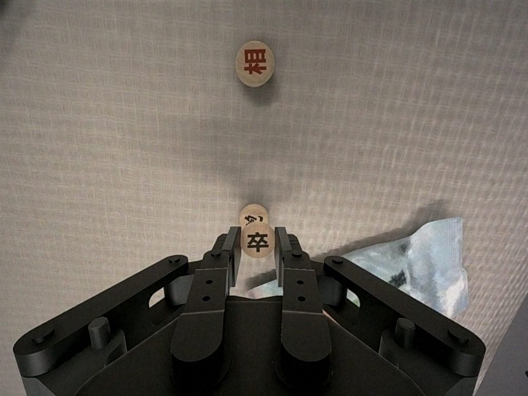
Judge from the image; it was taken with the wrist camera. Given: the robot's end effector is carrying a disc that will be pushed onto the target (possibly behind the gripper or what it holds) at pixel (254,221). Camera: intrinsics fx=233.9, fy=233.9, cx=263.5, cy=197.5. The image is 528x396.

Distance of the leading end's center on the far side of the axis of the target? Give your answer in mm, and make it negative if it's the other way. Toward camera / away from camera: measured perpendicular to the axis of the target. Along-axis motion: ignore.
-2.5
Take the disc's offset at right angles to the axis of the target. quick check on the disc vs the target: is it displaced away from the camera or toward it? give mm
toward the camera, 2.5 mm
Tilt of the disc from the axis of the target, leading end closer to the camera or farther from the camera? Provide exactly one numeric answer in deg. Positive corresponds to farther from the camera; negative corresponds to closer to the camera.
11
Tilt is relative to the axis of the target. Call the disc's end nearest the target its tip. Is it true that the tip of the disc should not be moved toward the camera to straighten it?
No
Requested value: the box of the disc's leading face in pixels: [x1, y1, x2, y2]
[241, 220, 274, 252]
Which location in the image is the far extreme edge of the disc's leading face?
(257, 252)
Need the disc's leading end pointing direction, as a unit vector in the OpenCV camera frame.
[-0.01, -0.15, 0.99]
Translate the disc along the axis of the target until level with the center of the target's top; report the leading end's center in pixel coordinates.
(258, 218)
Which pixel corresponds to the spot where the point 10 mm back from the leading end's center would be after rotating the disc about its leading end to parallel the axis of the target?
(258, 244)
